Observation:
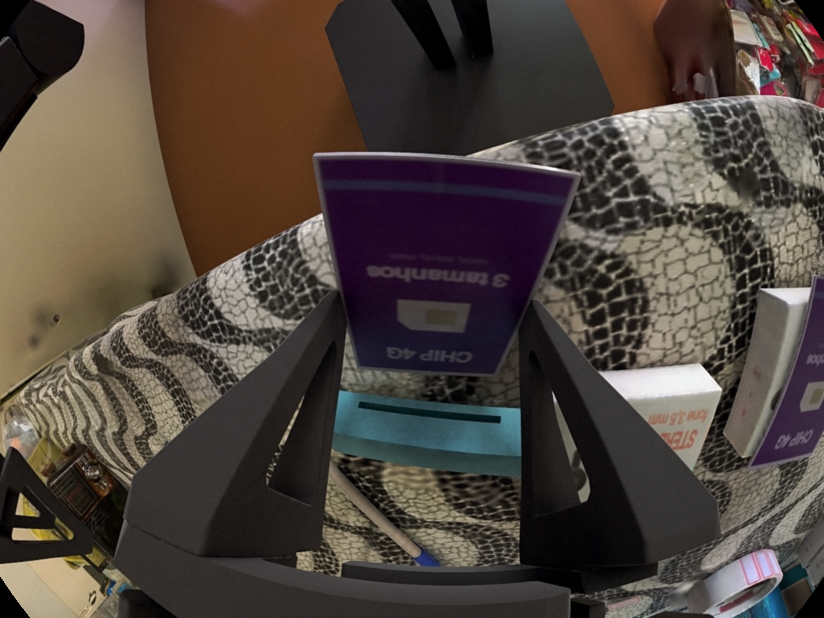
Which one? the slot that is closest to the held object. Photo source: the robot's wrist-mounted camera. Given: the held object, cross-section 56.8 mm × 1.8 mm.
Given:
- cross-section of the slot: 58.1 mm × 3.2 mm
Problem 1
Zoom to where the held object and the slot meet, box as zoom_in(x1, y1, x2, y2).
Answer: zoom_in(190, 40, 630, 480)
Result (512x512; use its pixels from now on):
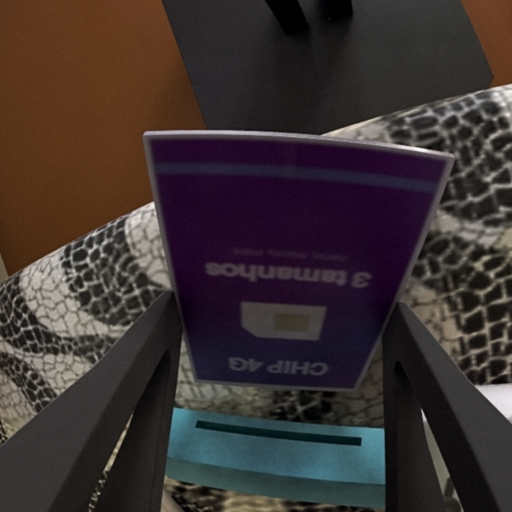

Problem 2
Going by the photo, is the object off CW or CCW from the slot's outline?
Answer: It's off 8.3° CCW.

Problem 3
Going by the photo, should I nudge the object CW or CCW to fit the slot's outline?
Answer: Nudge it 8.3° CW.

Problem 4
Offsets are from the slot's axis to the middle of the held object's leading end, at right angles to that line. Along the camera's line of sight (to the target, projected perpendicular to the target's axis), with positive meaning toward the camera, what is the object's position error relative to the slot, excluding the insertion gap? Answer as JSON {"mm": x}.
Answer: {"mm": -15}

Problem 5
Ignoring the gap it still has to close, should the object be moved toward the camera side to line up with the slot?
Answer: Yes

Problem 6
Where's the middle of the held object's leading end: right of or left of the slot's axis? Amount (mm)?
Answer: 4 mm right

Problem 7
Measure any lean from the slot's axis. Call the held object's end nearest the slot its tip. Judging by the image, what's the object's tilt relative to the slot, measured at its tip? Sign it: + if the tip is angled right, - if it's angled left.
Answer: -8.5°

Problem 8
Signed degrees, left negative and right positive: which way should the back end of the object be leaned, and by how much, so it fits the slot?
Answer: -8.5°

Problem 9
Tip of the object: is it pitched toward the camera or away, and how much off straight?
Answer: Away, 9.7°

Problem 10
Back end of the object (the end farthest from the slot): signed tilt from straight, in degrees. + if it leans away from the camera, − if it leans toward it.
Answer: -9.7°

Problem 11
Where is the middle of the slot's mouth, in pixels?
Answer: (275, 434)

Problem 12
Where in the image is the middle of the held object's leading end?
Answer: (275, 386)

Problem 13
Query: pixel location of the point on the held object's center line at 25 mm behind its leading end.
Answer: (280, 347)

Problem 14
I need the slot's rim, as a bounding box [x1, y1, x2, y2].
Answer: [194, 420, 361, 445]

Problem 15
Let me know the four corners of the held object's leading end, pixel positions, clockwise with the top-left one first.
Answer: (195, 378), (355, 387), (355, 392), (194, 382)

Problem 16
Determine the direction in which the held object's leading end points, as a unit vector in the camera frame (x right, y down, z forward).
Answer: [-0.02, 0.61, 0.79]

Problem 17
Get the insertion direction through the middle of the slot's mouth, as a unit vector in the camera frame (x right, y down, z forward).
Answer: [0.16, 0.71, 0.69]

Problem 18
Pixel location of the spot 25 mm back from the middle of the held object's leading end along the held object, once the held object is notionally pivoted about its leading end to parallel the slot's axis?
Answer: (265, 338)

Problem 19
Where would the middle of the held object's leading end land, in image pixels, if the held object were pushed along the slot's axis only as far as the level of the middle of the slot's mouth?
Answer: (278, 396)

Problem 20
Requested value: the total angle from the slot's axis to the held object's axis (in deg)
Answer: 12.9
